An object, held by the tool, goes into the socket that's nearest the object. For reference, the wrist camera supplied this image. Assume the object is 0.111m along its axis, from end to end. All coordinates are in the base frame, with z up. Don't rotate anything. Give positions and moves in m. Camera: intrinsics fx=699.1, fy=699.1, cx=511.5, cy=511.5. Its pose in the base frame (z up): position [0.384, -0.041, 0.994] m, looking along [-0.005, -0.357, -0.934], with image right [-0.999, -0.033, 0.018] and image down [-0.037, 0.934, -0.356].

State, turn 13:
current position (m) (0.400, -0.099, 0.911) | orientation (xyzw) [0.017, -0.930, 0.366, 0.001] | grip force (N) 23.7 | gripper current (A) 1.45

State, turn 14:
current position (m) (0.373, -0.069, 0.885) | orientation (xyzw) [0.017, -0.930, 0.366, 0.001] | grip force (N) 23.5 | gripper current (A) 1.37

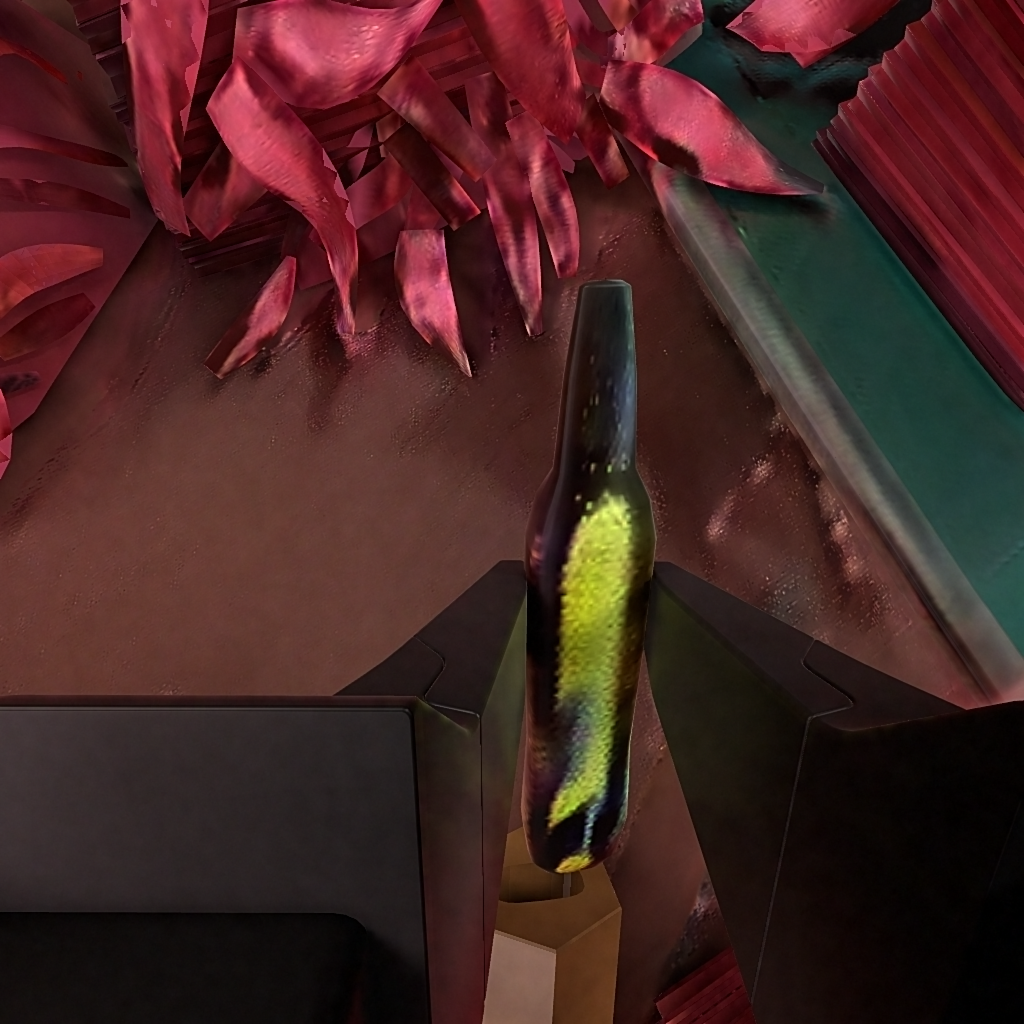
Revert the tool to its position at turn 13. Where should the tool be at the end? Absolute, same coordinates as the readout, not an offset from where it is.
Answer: (0.400, -0.099, 0.911)
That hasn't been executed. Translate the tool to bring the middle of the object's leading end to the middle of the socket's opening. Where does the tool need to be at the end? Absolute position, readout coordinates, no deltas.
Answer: (0.378, -0.063, 0.864)
